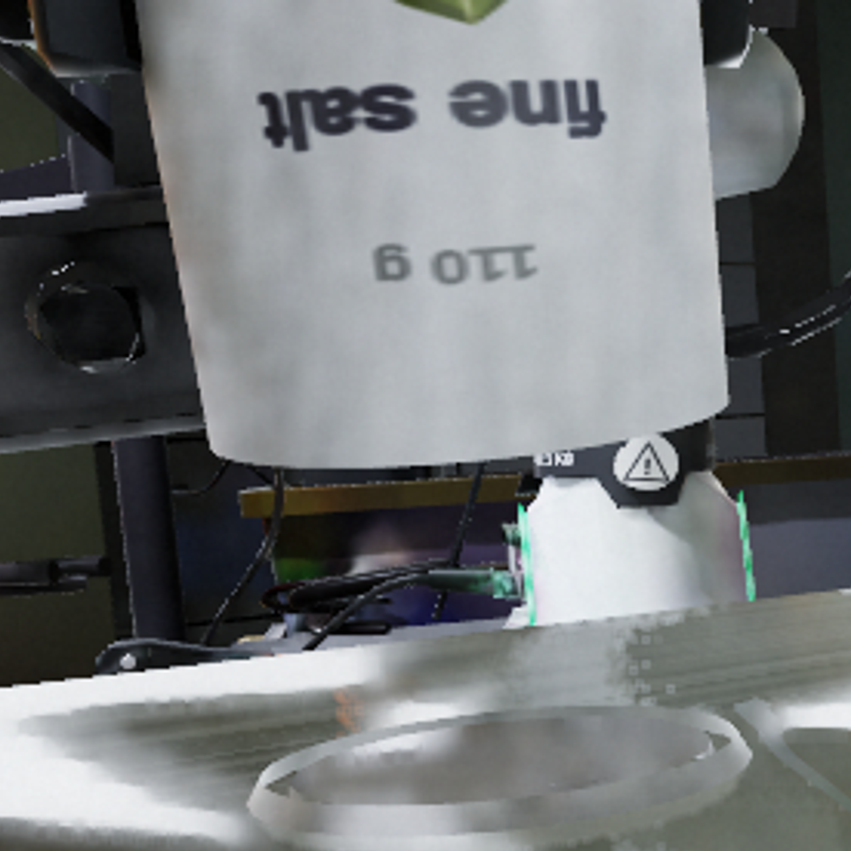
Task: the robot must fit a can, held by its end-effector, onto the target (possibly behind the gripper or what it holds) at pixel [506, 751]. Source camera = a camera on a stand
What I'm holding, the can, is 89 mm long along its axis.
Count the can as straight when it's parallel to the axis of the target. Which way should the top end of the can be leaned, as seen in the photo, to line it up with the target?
Right
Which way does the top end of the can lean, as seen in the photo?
Left
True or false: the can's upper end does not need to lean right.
false
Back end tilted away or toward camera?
toward
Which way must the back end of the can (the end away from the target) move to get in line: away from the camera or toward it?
Away from the camera
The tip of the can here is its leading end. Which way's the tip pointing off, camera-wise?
Away from the camera.
